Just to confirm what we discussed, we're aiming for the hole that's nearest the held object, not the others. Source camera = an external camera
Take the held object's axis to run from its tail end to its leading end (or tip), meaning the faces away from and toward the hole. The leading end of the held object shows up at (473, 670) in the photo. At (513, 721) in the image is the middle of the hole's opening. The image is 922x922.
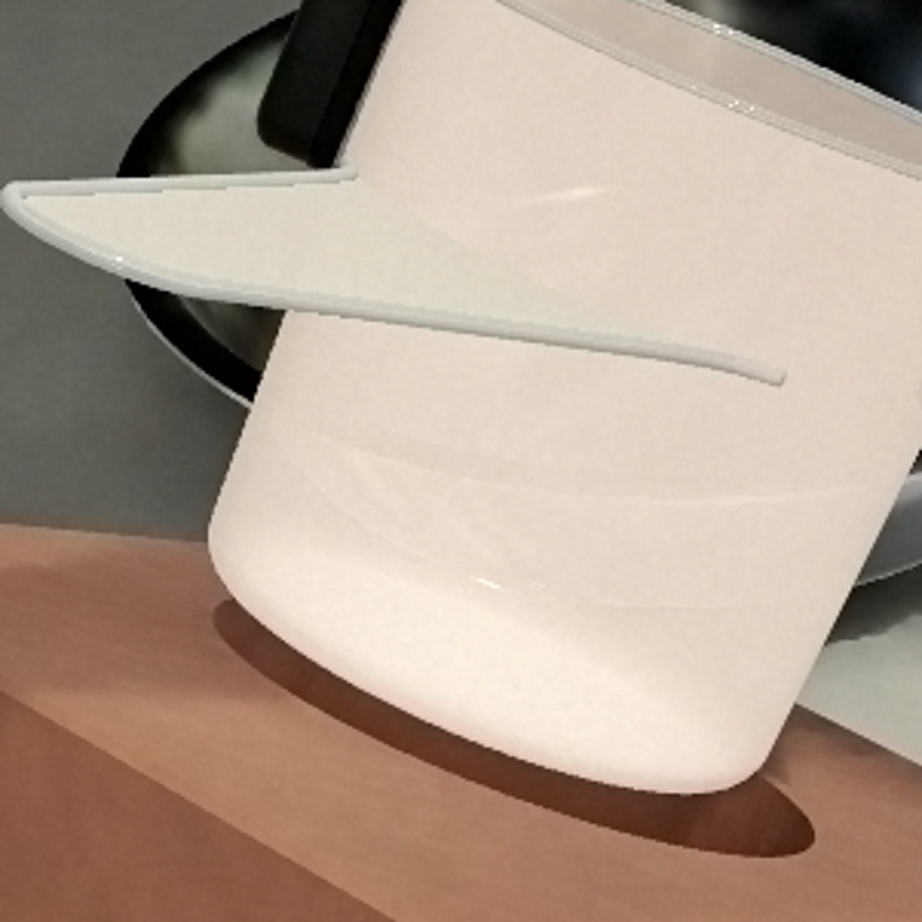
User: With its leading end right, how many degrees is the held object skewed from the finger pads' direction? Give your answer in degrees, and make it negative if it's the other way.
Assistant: 1

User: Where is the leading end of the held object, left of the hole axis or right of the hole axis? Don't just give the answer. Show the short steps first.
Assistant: Leading end at (473, 670), hole at (513, 721)
Gap along the axis ≈ 2.3 mm
Pushed straight in, it lands at (463, 698)
Its miss has a component of 55.4 px left
Scale that way ≈ 13.68 px/mm
Offset = 55.4 / 13.68 = 4.0 mm
=> Left

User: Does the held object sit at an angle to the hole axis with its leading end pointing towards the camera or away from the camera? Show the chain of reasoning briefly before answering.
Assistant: Leading end at (473, 670)
30 mm back along its center line: (633, 296)
If it were straight, that would be at (619, 287)
The difference has a component of 1.9 px towards the camera
At about 1.49 px/mm, that's 1.9 / 1.49 = 1.3 mm
Its tail end leans asin(1.3 / 30) = 2° that way, so its leading end points away from the camera
=> Away

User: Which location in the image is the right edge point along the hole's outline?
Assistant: (815, 836)

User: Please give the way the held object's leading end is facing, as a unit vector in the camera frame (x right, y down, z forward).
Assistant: [-0.37, 0.90, 0.25]

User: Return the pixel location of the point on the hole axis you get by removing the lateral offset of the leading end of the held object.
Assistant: (524, 693)
